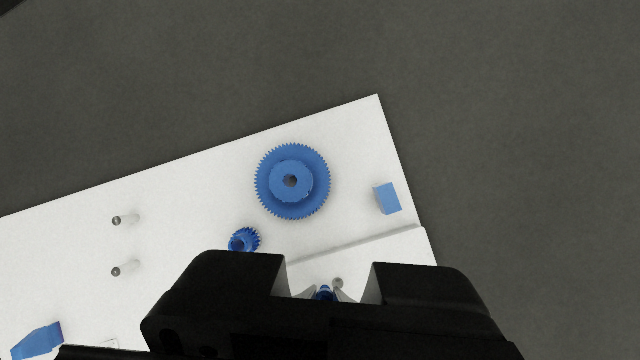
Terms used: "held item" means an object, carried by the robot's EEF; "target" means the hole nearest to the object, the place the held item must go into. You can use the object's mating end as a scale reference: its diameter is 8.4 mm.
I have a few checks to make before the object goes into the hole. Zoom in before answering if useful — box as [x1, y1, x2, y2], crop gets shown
[270, 260, 370, 360]
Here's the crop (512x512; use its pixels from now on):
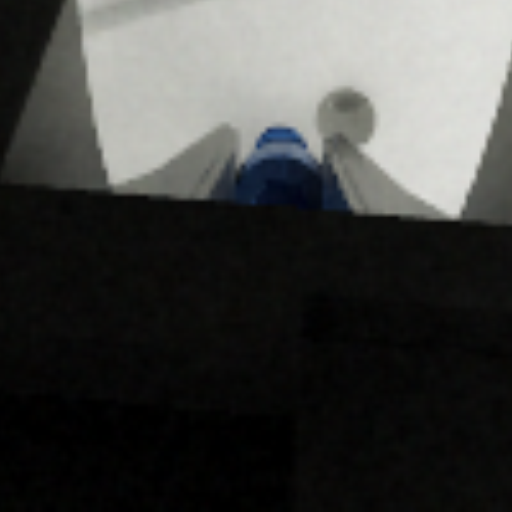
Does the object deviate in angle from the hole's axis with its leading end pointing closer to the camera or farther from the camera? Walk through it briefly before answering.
Leading end at (281, 154)
20 mm back along its center line: (278, 190)
If it were straight, that would be at (275, 223)
The difference has a component of 31.9 px closer to the camera
At about 7.82 px/mm, that's 31.9 / 7.82 = 4.1 mm
Its rear end leans asin(4.1 / 20) = 12° that way, so its leading end points farther from the camera
=> Farther
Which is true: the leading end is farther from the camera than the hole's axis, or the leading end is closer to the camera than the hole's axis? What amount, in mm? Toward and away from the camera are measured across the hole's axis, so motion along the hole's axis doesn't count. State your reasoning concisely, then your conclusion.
Leading end at (281, 154), hole at (345, 119)
Gap along the axis ≈ 2.8 mm
Pushed straight in, it lands at (281, 145)
Its miss has a component of 28.5 px farther from the camera
Scale that way ≈ 6.8 px/mm
Offset = 28.5 / 6.8 = 4.2 mm
=> Farther, 4.2 mm
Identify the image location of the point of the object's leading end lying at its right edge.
(309, 155)
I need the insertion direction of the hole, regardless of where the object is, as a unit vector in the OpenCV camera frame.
[0.06, 0.03, 1.00]
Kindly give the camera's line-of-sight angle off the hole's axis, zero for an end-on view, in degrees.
22°
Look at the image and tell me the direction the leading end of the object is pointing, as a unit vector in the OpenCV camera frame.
[0.04, 0.24, 0.97]
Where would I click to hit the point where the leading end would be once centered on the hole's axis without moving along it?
(346, 128)
